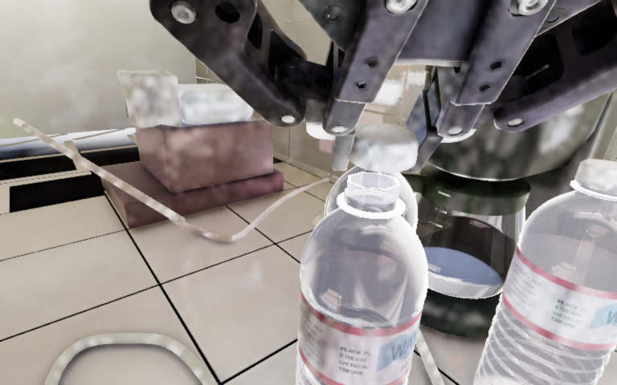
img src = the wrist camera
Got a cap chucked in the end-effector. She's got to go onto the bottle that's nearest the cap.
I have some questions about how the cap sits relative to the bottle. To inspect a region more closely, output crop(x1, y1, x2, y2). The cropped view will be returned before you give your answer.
crop(340, 100, 450, 210)
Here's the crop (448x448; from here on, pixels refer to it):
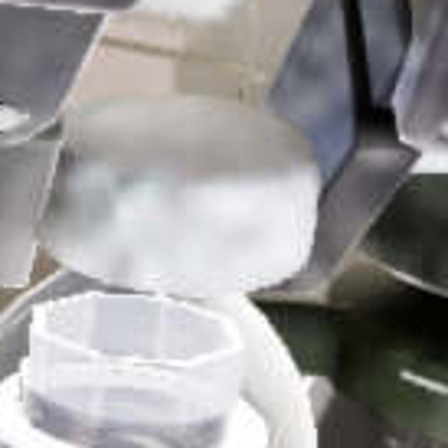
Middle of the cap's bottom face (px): x=166, y=234
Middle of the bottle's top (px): x=135, y=325
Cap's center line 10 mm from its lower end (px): x=179, y=147
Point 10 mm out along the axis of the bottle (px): x=146, y=239
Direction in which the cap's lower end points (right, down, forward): [-0.02, 0.86, 0.51]
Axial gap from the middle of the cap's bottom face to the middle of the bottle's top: 10.8 mm
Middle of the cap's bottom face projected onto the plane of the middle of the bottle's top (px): x=154, y=327
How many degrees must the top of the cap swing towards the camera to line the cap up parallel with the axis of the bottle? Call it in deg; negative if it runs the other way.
-9
